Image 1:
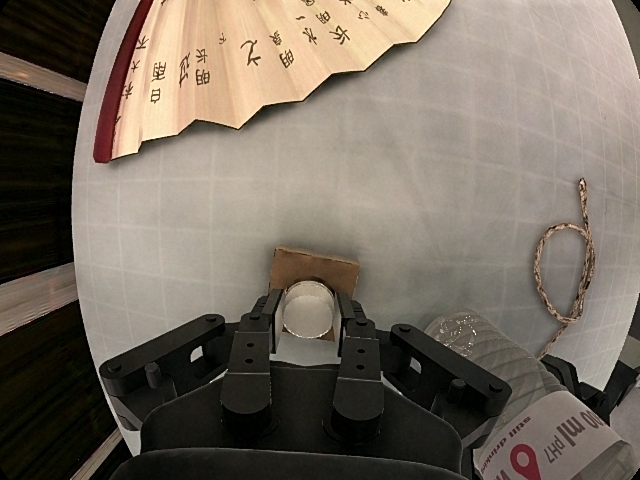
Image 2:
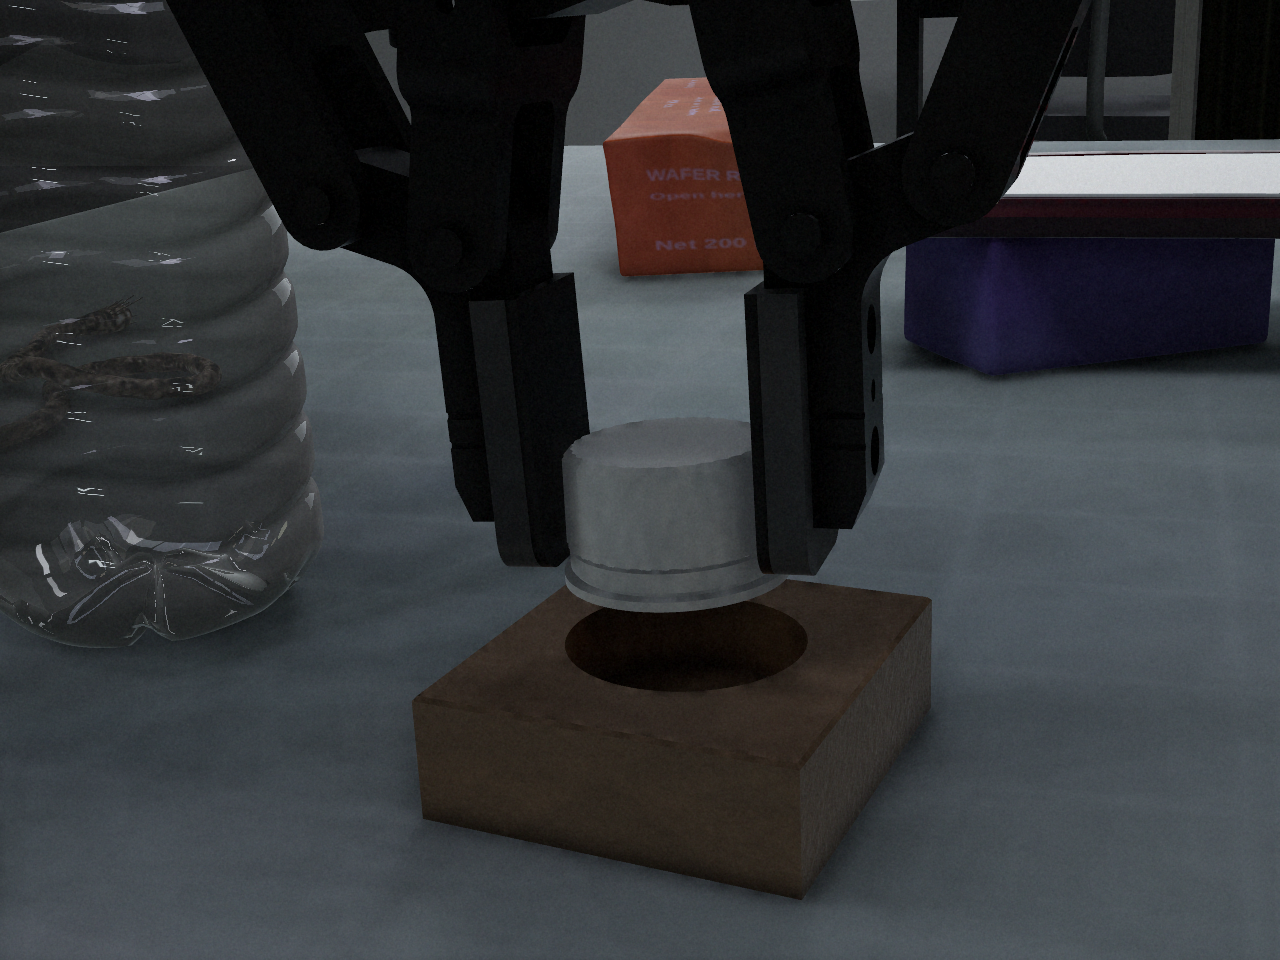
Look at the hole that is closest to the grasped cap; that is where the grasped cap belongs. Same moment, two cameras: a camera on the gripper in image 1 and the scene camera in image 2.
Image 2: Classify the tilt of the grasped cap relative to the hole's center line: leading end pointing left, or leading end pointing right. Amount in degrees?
2° right
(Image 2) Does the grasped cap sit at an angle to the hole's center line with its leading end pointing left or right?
right
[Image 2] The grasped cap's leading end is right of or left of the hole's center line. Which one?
left
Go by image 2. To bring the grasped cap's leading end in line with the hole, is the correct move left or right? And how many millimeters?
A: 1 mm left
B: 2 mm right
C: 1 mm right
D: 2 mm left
C
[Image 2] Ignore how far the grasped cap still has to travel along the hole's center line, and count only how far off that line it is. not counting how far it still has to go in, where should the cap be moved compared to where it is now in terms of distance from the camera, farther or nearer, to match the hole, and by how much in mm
farther, 1 mm
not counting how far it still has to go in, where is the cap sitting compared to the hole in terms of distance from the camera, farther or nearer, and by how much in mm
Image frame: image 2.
nearer, 1 mm
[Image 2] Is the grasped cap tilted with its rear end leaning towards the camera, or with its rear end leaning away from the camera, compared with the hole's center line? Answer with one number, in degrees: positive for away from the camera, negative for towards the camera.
1
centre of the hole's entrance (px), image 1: (310, 301)
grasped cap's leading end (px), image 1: (309, 305)
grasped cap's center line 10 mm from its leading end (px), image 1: (308, 311)
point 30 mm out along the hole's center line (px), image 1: (306, 320)
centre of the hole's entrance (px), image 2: (685, 638)
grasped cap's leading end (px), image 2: (677, 570)
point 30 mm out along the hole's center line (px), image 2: (677, 435)
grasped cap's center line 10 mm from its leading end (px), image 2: (672, 501)
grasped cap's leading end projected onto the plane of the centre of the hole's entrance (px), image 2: (680, 643)
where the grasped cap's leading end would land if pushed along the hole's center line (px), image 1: (310, 299)
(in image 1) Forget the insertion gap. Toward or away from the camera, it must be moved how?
Away from the camera
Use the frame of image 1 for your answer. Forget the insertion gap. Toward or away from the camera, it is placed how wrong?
Too much toward the camera
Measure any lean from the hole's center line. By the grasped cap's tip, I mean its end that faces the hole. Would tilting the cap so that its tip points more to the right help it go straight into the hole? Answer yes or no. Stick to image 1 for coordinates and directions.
yes
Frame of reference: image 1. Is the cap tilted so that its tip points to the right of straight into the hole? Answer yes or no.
no
